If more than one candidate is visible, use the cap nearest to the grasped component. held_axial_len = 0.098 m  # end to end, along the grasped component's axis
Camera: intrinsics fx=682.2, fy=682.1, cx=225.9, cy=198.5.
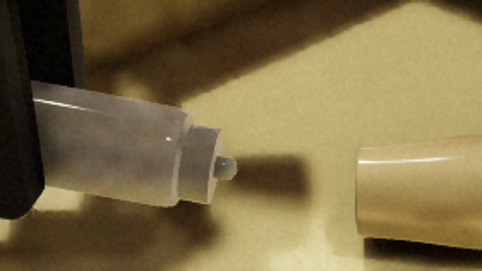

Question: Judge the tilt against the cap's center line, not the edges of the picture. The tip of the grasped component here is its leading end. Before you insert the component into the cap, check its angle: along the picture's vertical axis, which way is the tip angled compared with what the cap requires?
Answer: Down

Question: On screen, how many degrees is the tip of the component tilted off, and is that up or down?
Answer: 10°, down

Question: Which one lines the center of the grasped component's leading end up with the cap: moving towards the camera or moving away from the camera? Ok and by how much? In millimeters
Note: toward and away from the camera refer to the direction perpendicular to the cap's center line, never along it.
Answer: Can't tell exactly from this view: somewhere between 7.0 mm towards and 14.0 mm away. I'd look again from closer, or from another side.

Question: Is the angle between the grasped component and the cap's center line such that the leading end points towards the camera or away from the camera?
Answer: Away

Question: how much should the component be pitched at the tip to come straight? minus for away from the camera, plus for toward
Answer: +8°

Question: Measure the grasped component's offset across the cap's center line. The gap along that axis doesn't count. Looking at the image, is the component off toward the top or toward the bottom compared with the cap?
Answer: It's off toward the top of the image.

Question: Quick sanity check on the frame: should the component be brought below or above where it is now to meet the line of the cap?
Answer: Below

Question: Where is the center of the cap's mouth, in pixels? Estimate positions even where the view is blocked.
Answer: (358,190)

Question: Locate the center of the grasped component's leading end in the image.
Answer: (237,170)

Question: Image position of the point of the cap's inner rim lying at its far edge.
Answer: (360,190)

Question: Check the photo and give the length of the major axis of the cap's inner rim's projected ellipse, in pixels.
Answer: 81

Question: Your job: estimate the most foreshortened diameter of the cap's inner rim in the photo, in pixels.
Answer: 4

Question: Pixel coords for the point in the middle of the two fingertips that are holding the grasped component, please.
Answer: (2,152)

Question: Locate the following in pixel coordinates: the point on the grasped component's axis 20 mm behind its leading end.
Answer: (117,148)

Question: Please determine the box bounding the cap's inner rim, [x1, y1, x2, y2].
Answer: [355, 150, 360, 231]

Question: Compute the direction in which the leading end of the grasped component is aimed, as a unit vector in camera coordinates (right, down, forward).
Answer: [0.98, 0.18, -0.10]

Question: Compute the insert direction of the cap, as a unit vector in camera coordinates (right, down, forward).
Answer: [0.97, 0.01, -0.24]

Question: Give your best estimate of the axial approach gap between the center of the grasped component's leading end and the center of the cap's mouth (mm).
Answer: 18.8

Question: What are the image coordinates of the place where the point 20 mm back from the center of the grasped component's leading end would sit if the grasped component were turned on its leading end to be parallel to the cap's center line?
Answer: (120,170)

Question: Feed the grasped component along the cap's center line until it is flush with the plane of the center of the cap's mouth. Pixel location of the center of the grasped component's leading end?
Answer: (356,170)
